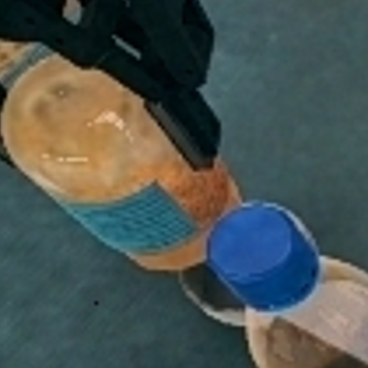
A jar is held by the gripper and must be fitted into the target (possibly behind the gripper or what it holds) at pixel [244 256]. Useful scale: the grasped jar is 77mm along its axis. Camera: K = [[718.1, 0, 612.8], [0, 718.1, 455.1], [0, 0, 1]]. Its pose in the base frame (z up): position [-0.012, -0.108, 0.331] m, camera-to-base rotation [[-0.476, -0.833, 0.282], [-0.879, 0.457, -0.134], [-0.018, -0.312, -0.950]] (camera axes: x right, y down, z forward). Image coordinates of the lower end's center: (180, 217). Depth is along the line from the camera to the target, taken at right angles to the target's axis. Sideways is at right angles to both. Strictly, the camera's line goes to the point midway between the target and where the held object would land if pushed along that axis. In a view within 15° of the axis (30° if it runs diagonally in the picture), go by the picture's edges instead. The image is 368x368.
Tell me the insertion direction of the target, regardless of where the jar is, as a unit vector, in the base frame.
[0.00, 0.00, -1.00]

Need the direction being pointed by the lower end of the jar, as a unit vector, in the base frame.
[-0.01, 0.00, -1.00]

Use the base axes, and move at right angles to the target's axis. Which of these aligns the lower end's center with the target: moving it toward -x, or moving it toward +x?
-x

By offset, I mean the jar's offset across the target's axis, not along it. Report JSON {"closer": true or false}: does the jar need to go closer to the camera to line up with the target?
{"closer": true}

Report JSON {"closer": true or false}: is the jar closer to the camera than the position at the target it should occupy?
{"closer": false}
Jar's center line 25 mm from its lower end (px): (148, 183)
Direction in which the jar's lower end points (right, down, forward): [0.02, 0.32, 0.95]
